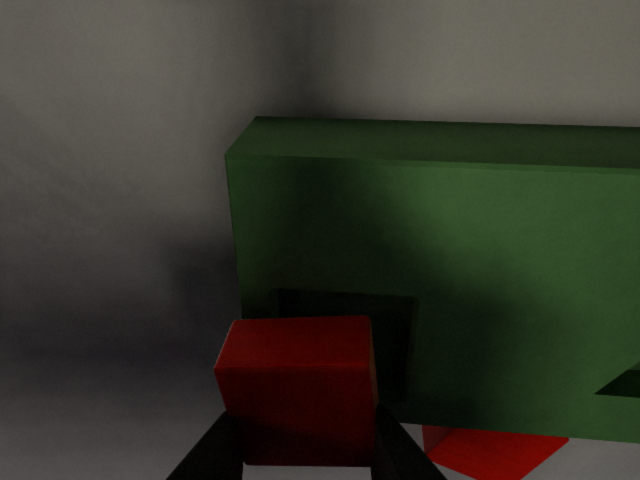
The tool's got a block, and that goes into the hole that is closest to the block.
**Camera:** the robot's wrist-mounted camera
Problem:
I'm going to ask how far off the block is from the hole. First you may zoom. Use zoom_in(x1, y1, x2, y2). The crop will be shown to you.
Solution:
zoom_in(110, 150, 440, 480)
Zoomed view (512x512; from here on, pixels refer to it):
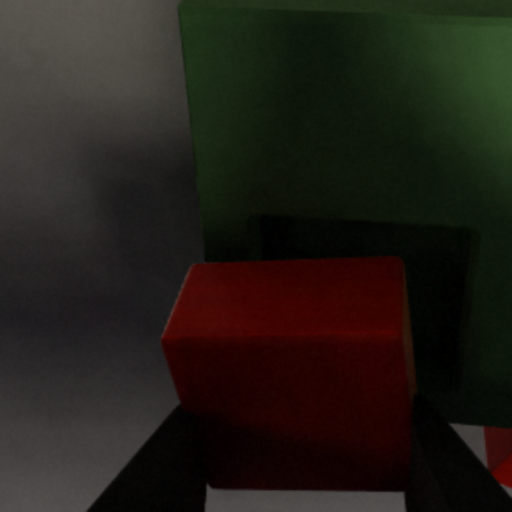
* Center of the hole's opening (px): [359, 309]
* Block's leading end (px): [309, 337]
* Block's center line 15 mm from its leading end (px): [295, 418]
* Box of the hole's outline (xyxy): [246, 213, 482, 393]
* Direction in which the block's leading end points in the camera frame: [0.10, -0.50, 0.86]
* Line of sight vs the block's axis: 46°
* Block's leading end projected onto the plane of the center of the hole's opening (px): [312, 318]

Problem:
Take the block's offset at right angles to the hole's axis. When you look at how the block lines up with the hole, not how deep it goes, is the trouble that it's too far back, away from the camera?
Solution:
Yes

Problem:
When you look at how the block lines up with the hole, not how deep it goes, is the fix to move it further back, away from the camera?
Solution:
No

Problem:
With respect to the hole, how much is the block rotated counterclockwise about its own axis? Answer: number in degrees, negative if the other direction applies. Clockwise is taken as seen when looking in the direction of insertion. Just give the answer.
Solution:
8

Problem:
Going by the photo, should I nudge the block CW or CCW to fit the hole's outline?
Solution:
Nudge it 8° CW.

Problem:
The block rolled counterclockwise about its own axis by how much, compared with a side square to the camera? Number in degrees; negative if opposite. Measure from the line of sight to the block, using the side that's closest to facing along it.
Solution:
15

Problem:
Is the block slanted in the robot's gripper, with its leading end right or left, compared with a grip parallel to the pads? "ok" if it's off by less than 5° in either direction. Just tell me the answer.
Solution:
Right
